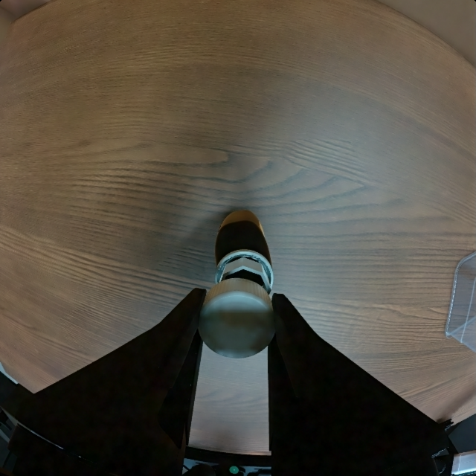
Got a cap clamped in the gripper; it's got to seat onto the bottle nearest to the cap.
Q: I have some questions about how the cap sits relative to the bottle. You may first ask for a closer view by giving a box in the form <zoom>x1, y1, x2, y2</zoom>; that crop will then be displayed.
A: <zoom>190, 250, 310, 370</zoom>
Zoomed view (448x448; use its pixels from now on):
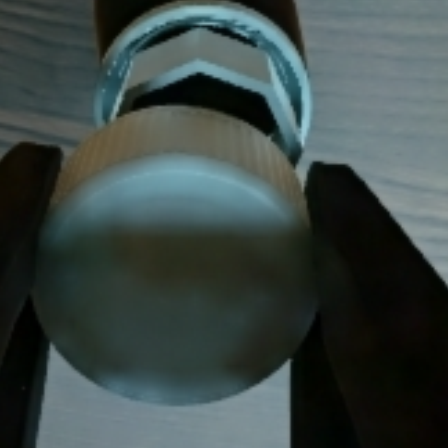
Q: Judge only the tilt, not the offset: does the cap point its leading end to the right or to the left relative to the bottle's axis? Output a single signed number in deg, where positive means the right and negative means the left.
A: 0
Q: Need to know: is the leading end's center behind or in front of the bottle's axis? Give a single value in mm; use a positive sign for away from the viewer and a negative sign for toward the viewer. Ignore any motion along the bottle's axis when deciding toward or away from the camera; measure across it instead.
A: 5.3
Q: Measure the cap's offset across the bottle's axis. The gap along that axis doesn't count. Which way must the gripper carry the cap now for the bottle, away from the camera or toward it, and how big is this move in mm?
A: Toward the camera, 5.3 mm.
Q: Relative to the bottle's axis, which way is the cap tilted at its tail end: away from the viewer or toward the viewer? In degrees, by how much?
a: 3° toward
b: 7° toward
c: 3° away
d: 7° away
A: b
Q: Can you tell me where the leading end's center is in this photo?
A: [178, 228]
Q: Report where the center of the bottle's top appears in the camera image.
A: [201, 155]
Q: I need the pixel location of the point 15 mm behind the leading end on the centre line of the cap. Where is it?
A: [174, 291]
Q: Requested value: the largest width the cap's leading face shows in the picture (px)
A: 259 px
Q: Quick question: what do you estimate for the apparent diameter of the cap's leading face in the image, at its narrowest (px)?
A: 233 px
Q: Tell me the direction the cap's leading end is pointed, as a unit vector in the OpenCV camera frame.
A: [0.02, -0.11, 0.99]
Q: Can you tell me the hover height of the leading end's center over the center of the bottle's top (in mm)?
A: 8.7 mm
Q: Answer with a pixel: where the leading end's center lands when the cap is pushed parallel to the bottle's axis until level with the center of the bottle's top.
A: [180, 192]
